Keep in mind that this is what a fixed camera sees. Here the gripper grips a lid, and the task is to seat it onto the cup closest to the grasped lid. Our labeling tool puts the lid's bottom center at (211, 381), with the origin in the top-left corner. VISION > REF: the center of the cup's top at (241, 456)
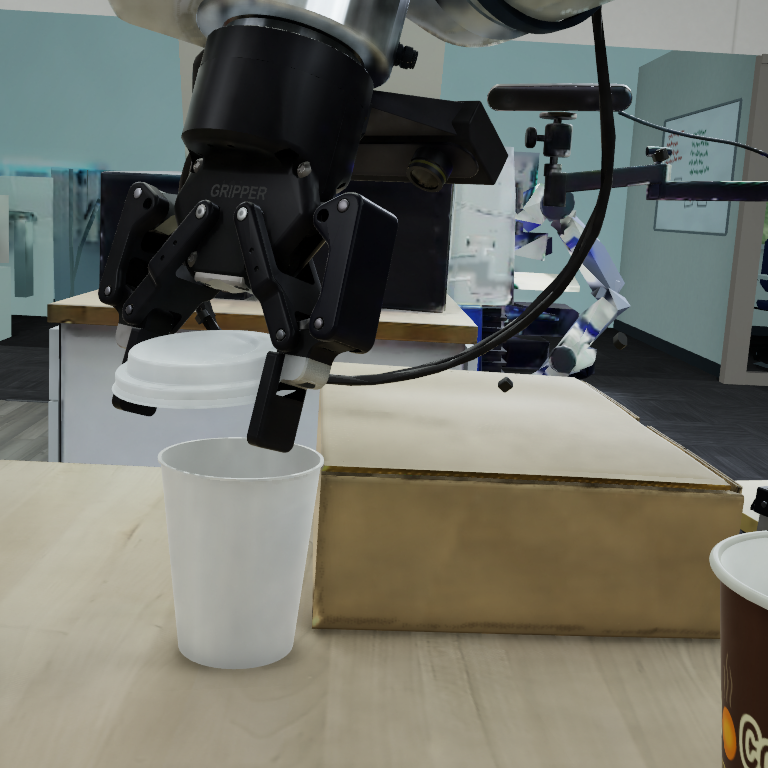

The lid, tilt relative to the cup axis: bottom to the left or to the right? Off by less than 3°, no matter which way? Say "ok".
Right

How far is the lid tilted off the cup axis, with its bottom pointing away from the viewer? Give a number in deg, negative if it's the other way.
+4.7

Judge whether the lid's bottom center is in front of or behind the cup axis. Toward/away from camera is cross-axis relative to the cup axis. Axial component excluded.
In front
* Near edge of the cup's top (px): (242, 479)
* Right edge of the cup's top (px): (324, 457)
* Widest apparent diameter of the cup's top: 167 px
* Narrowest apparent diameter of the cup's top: 42 px
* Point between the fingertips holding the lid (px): (190, 452)
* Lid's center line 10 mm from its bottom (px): (209, 358)
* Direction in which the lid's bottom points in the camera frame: [0.01, 0.96, 0.26]

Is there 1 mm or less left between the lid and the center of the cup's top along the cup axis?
No
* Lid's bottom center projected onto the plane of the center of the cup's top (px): (209, 469)
